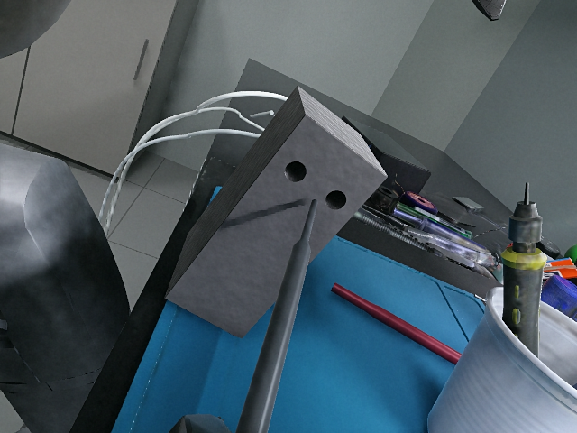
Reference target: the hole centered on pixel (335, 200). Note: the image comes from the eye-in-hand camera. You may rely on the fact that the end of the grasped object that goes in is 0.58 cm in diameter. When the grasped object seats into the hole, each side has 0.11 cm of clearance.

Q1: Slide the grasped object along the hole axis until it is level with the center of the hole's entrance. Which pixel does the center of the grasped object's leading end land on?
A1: (313, 197)
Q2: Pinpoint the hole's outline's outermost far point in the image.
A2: (338, 209)
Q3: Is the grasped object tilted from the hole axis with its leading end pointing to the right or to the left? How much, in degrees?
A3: Right, 12°
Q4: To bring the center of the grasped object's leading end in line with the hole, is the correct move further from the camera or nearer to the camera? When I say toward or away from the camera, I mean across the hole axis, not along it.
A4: Further
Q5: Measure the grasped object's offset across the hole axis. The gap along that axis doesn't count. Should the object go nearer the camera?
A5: No
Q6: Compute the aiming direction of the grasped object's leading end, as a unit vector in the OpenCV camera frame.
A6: [0.17, -0.47, 0.86]
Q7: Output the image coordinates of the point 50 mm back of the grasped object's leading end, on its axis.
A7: (292, 284)
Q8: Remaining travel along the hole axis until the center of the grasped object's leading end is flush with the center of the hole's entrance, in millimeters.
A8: 4.0 mm
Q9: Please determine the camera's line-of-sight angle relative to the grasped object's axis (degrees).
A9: 27°
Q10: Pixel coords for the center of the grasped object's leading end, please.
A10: (314, 202)
